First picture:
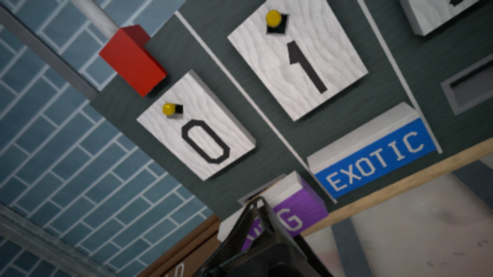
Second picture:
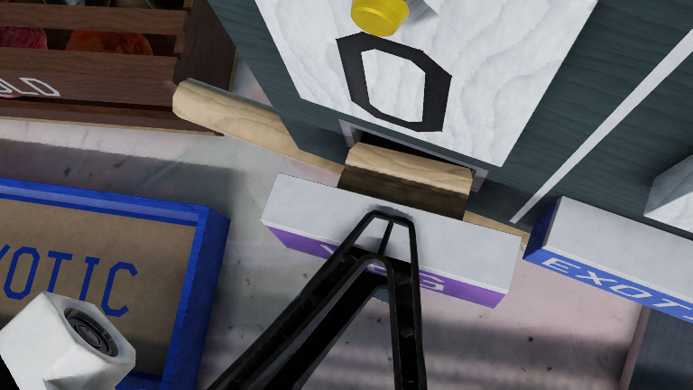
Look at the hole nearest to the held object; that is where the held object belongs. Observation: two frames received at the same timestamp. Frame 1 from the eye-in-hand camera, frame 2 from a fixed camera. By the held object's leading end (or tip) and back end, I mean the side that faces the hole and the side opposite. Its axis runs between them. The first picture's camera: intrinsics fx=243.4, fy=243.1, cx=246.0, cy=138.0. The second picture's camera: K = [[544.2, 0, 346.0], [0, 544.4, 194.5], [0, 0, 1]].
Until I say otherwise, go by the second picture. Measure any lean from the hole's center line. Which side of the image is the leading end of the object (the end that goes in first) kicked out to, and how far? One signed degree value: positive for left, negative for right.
4.3°

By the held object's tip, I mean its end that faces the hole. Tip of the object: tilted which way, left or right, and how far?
4.3° to the left

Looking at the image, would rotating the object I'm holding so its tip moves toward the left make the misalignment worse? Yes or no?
Yes

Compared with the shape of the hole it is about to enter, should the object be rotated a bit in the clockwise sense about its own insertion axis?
Yes

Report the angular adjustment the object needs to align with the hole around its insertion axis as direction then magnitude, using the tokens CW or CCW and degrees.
CW 3.3

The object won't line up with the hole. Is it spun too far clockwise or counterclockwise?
It's spun 3.3° too far counterclockwise.

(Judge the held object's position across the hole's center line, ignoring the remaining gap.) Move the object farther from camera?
Yes

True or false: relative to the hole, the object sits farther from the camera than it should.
False

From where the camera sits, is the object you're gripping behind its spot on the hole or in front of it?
In front

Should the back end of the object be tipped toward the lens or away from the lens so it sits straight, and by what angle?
Away from the lens, 6.1°

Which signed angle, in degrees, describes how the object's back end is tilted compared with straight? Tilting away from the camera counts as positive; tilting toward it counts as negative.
-6.1°

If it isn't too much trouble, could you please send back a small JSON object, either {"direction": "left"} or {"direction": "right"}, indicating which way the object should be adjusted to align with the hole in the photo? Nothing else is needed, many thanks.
{"direction": "left"}

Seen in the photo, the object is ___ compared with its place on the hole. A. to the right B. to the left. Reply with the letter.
A
